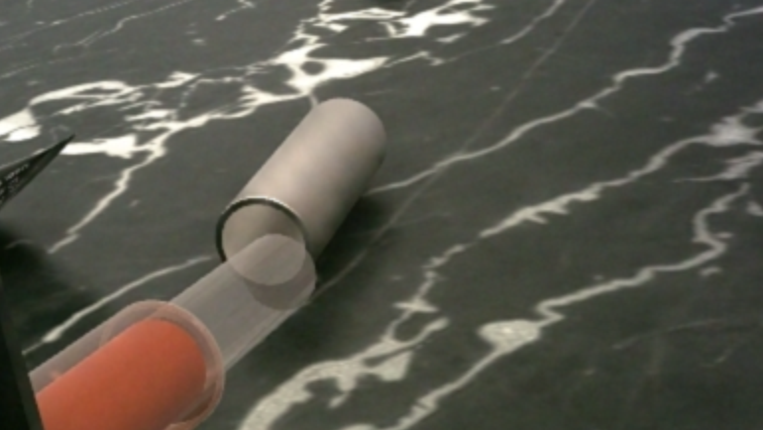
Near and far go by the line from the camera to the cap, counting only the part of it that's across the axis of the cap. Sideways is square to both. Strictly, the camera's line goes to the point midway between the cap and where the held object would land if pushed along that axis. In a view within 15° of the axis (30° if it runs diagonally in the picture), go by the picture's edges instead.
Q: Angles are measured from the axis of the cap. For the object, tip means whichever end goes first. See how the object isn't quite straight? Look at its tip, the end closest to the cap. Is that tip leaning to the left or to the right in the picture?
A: Right
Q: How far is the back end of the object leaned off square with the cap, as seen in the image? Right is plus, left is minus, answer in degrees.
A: -7°
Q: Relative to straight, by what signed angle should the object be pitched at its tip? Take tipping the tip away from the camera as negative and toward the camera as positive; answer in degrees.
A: +7°
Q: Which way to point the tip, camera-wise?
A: Toward the camera.
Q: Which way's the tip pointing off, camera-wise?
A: Away from the camera.
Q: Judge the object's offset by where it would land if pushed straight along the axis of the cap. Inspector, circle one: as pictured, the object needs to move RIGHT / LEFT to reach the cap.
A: Left
